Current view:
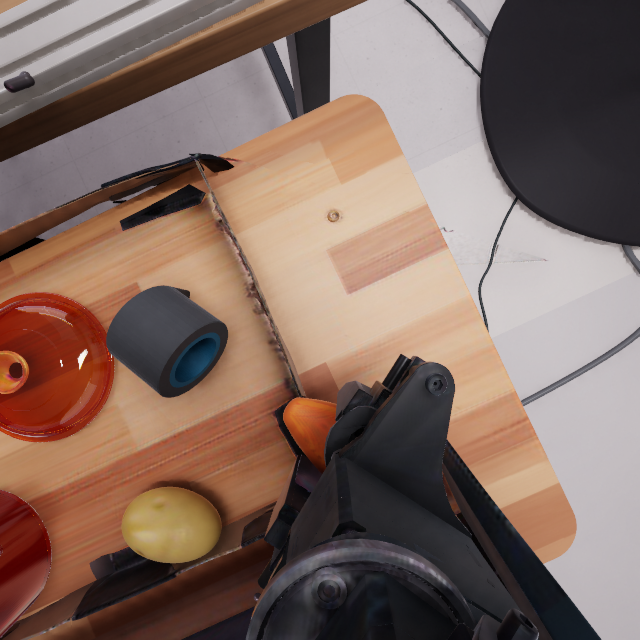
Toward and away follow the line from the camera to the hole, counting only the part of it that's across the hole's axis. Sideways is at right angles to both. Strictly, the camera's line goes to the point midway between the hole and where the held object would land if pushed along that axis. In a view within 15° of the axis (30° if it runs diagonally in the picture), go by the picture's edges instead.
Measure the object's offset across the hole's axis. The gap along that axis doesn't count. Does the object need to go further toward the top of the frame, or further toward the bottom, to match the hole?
Further toward the bottom
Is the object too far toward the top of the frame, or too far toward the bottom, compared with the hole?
Too far toward the top
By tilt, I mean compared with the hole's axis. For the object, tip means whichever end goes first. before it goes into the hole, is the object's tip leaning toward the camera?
yes
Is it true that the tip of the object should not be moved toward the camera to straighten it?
Yes
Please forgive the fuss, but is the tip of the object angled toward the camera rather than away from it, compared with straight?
Yes
